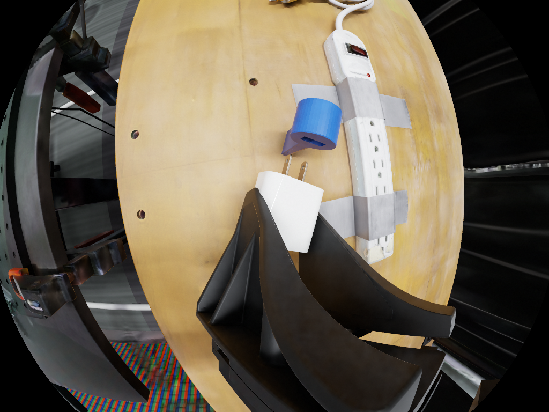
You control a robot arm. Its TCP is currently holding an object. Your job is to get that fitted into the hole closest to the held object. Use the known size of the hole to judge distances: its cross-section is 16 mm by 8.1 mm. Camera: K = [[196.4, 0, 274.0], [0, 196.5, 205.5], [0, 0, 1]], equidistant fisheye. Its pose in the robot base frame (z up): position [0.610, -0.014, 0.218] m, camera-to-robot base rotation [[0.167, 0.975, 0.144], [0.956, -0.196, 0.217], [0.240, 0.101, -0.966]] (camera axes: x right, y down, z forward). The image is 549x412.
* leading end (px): (297, 158)
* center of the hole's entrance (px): (312, 141)
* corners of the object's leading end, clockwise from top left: (286, 155), (290, 154), (308, 162), (303, 162)
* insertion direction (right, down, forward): [0.25, -0.97, -0.04]
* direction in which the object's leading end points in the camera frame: [0.26, -0.97, 0.02]
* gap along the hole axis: 14.1 mm
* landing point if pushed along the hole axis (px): (302, 139)
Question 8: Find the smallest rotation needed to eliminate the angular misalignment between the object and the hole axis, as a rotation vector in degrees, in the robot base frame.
[1, 3, 2]
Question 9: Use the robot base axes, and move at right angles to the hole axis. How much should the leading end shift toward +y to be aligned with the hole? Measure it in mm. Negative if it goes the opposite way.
+6.0
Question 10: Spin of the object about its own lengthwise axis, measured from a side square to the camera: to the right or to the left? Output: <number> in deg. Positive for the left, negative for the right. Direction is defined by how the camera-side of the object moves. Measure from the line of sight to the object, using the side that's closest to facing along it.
-28
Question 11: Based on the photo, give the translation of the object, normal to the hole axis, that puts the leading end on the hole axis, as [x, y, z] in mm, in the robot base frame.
[2.8, 6.0, 2.9]
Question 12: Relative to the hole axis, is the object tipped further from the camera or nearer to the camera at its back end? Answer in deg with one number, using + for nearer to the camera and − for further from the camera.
+4
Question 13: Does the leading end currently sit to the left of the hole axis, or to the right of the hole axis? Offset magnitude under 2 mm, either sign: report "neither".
left
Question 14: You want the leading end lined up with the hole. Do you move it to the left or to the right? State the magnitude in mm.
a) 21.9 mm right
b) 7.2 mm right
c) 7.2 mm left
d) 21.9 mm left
b
